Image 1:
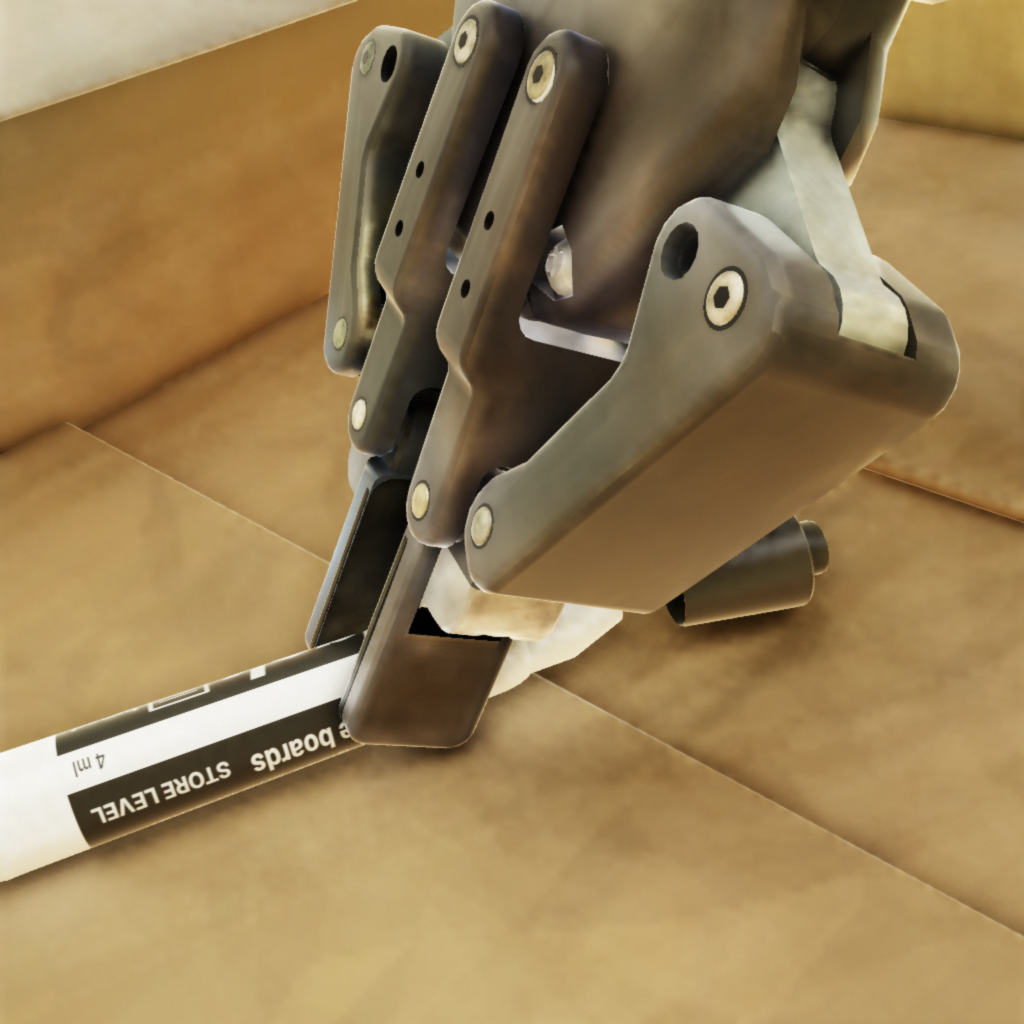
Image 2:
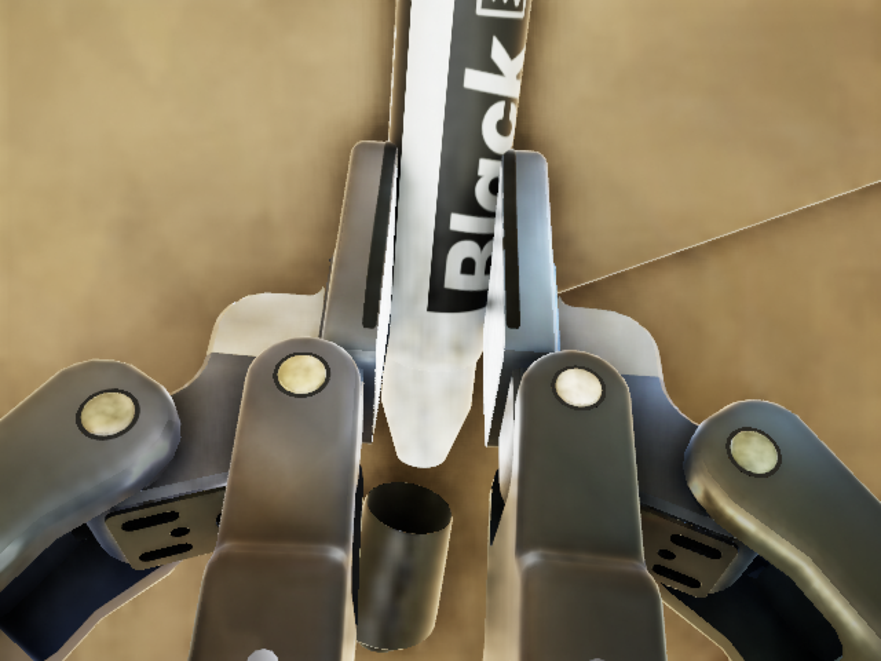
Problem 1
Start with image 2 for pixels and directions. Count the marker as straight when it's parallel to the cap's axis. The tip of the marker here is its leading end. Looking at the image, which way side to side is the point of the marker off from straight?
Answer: Right
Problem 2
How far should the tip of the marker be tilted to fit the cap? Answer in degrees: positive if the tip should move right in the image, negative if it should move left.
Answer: -7°
